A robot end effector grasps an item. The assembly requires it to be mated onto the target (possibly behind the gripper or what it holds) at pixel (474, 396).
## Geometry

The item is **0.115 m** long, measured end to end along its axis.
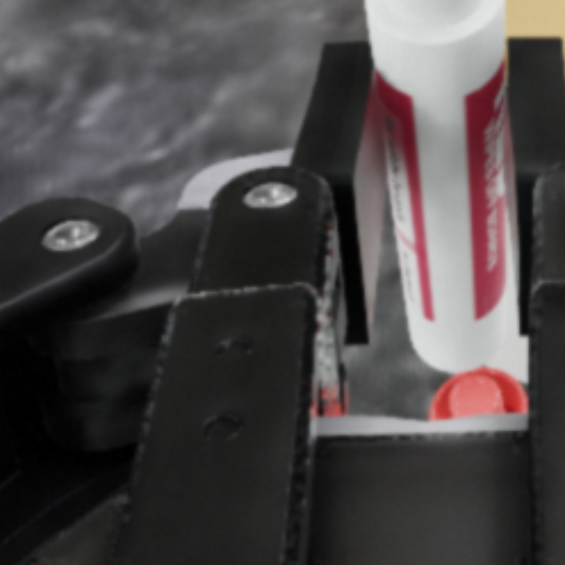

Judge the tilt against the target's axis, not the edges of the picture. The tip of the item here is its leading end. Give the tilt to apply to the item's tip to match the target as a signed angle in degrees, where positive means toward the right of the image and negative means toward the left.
+5°
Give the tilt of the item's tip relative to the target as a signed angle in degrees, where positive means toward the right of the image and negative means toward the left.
-5°
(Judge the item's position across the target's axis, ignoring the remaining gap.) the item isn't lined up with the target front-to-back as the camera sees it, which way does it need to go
forward, toward the camera
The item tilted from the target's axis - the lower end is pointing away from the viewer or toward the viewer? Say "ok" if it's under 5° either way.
away
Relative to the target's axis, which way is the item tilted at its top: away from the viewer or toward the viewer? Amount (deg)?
toward, 11°
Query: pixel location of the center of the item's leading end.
(458, 329)
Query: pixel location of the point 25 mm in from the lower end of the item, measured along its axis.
(453, 260)
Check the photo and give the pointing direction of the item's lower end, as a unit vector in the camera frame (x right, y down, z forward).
[0.00, 0.63, 0.78]
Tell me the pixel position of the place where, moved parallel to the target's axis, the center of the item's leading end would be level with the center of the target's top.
(473, 381)
